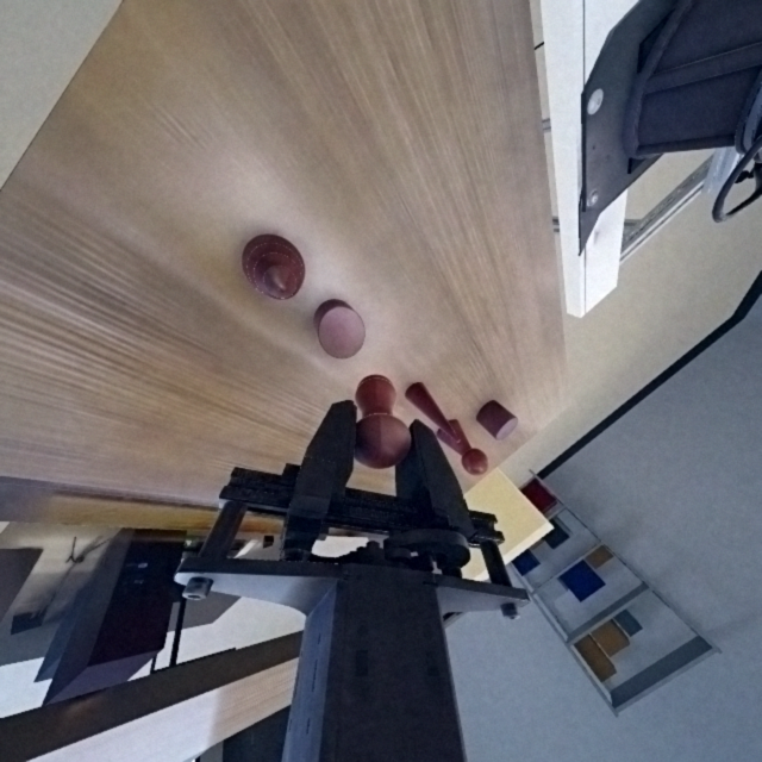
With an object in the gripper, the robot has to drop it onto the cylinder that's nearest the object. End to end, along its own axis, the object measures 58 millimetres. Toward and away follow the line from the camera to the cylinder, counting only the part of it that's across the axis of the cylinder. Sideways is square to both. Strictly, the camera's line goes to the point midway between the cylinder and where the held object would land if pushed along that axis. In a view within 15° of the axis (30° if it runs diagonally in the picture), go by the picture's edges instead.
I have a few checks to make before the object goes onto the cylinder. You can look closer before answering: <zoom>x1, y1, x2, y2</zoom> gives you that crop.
<zoom>270, 230, 500, 460</zoom>
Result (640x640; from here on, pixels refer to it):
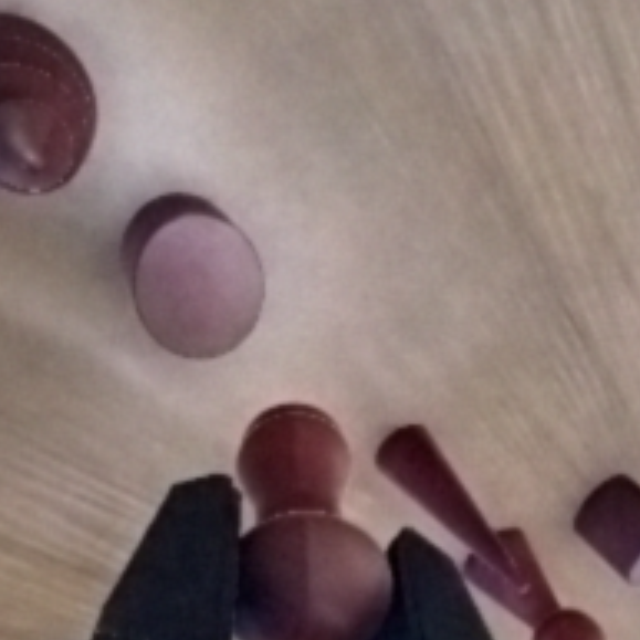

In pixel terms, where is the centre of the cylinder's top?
x=201, y=292

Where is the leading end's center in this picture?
x=292, y=446

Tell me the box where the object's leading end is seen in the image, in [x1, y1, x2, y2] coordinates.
[240, 400, 344, 489]

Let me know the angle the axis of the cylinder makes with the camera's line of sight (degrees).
29

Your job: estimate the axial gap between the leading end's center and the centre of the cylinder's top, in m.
0.045

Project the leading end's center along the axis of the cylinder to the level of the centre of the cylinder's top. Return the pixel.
x=229, y=352

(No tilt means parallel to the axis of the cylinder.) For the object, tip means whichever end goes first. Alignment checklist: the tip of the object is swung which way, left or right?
right

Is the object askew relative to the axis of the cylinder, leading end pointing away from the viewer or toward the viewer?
Away

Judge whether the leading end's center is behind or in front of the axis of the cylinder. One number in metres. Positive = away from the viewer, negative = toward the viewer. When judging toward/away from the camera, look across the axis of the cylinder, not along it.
0.020

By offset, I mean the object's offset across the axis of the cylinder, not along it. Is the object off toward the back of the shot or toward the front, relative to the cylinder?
Toward the back

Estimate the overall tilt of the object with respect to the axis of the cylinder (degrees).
21
